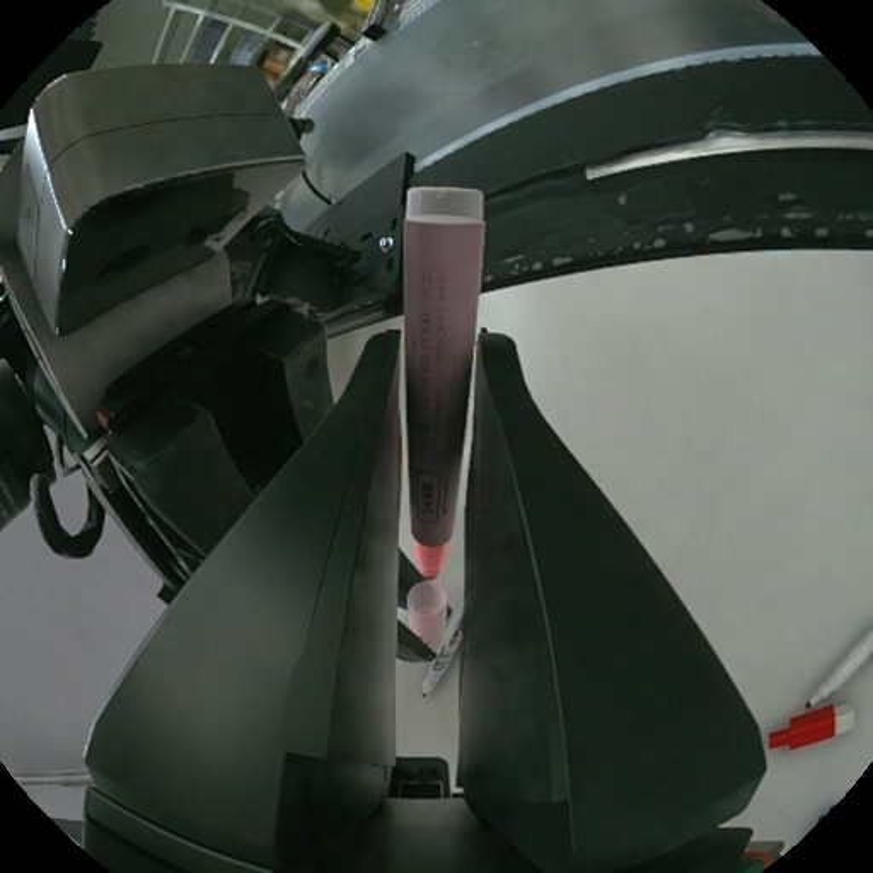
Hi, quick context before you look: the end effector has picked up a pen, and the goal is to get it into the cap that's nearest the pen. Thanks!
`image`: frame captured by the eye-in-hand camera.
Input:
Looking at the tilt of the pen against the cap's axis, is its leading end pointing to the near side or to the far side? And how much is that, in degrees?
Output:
1° to the near side

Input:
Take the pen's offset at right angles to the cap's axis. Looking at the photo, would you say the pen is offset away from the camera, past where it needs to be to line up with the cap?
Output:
Yes

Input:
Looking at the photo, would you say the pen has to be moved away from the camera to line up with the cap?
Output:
No

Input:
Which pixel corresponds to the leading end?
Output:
x=429, y=579

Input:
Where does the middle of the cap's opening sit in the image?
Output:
x=427, y=598

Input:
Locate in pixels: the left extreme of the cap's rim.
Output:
x=410, y=598

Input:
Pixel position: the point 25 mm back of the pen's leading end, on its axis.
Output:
x=431, y=533

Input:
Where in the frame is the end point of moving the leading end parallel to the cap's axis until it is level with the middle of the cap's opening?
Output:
x=429, y=583
